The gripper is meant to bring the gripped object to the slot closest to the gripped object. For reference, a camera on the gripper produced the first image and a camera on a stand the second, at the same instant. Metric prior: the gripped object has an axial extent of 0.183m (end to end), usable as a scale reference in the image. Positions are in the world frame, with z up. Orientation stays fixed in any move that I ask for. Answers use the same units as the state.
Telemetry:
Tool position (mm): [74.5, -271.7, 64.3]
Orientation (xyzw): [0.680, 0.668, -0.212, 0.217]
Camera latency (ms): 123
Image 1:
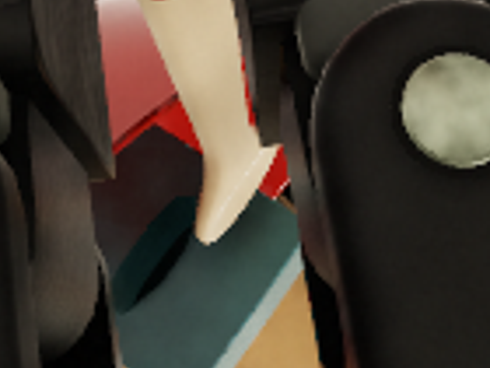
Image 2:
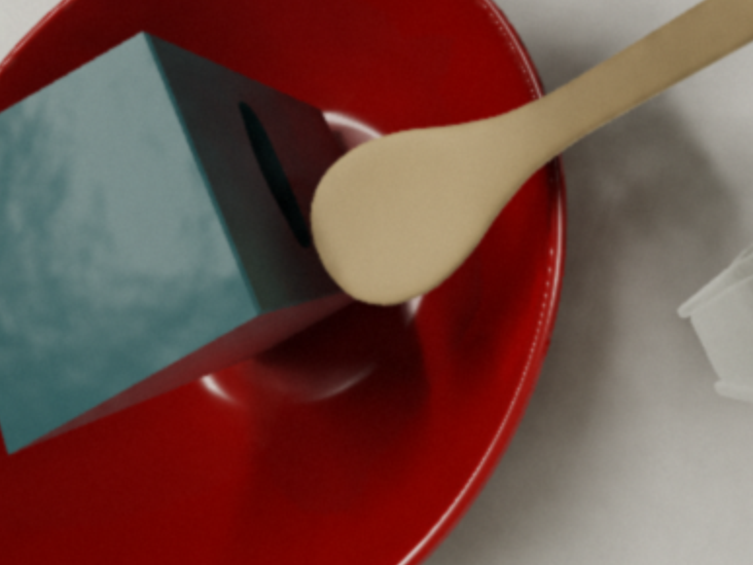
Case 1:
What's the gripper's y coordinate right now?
-271.7
